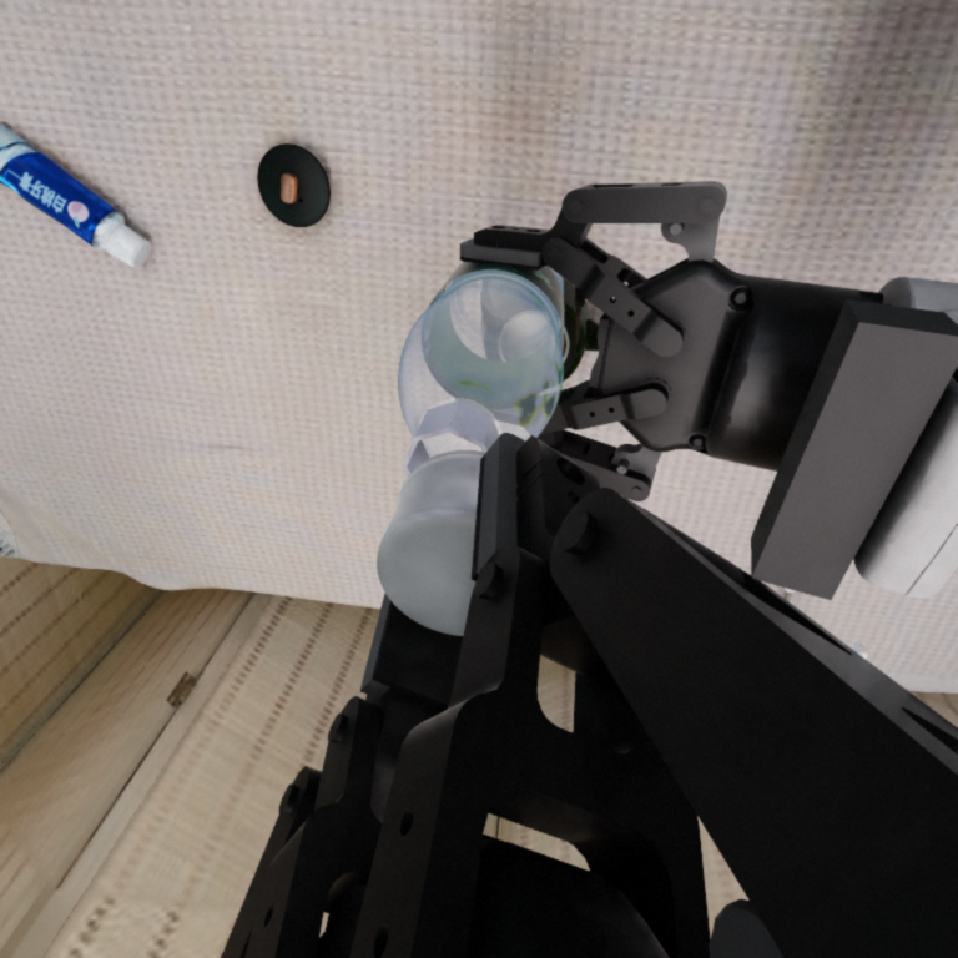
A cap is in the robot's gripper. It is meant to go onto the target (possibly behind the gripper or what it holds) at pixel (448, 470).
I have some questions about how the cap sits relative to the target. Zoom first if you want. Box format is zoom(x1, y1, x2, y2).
zoom(330, 250, 700, 620)
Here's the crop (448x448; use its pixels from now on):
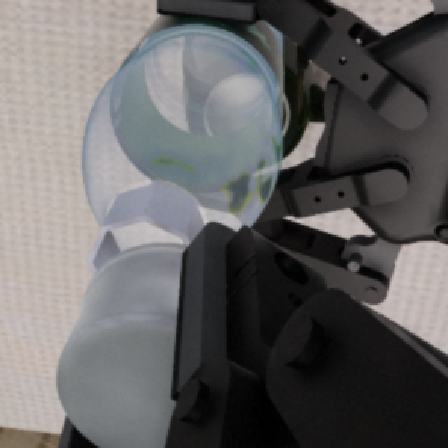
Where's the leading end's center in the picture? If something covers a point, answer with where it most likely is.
[173, 321]
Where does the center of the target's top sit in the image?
[143, 267]
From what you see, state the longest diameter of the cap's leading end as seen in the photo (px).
184 px
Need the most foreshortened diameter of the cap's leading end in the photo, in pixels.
146 px
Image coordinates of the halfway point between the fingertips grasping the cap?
[184, 348]
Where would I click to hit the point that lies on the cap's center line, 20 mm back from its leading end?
[152, 394]
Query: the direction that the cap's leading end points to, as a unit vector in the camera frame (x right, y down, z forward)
[0.16, -0.53, 0.83]
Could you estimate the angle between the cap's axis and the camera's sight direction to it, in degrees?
37°
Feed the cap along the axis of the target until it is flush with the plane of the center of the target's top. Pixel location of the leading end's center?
[192, 238]
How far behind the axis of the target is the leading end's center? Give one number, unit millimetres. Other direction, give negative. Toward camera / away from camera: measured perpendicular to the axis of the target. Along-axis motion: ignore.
-10.9
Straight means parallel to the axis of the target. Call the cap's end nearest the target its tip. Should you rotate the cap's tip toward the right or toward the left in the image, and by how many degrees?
Toward the left, 2°
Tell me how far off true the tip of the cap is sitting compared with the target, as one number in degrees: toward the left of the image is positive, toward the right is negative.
-2°
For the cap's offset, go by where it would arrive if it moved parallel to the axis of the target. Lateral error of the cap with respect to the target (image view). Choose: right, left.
Right
